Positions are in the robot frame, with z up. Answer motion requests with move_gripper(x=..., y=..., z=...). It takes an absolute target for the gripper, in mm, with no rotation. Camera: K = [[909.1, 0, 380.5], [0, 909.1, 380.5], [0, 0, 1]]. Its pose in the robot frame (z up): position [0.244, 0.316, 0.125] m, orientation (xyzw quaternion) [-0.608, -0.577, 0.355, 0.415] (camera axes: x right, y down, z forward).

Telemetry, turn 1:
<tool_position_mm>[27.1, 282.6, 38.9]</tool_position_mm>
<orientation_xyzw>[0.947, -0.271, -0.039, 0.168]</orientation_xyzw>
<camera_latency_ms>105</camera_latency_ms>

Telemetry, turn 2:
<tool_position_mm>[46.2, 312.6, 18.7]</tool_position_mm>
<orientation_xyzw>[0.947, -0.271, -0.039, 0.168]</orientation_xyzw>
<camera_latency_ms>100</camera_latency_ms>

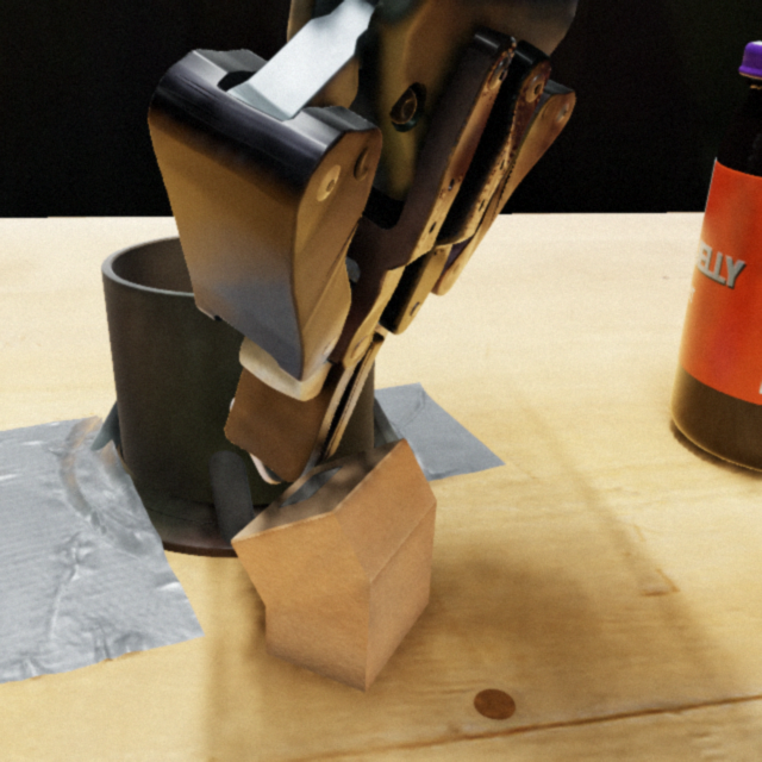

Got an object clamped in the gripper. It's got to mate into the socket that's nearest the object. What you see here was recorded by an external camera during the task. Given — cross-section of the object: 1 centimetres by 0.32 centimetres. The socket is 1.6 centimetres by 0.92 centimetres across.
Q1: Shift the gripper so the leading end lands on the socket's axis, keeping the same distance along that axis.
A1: move_gripper(x=55.8, y=318.1, z=24.5)
